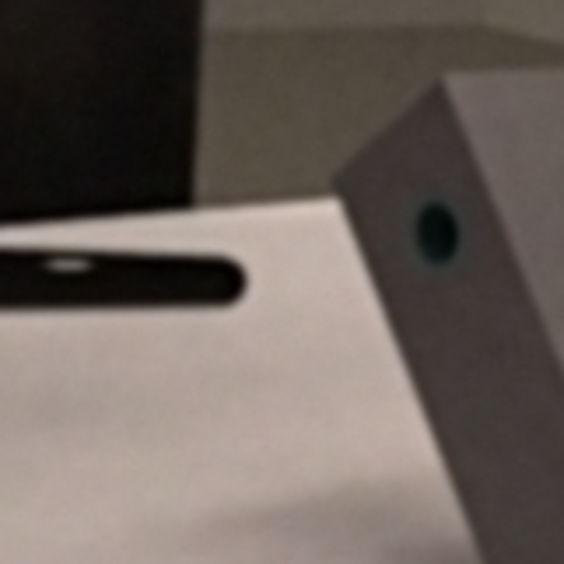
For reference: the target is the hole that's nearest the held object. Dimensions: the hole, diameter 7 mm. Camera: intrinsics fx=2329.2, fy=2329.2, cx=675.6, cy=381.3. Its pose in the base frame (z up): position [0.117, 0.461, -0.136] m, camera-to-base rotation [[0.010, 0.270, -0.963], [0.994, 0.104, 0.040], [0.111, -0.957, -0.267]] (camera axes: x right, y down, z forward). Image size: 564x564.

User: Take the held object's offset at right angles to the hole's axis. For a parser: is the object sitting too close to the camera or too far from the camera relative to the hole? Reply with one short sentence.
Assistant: It is too close to the camera.
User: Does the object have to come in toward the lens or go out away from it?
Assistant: out
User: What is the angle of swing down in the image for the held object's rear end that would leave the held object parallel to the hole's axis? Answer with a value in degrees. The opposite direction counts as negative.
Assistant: 6
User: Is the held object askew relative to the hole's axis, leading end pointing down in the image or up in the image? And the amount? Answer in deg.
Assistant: down, 6°
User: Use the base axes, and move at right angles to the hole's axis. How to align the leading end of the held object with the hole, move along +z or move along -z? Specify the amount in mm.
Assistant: +z, 2 mm
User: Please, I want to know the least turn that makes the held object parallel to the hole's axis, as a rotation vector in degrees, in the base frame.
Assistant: [4, 4, 0]
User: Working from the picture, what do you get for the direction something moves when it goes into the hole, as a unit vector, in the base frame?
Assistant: [-0.72, 0.69, 0.00]
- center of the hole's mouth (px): (436,234)
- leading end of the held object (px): (243,282)
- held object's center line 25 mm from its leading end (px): (24,279)
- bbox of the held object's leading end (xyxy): [228, 258, 258, 306]
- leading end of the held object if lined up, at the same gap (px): (228,255)
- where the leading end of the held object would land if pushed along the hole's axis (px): (450,258)
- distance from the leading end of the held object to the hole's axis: 3 mm
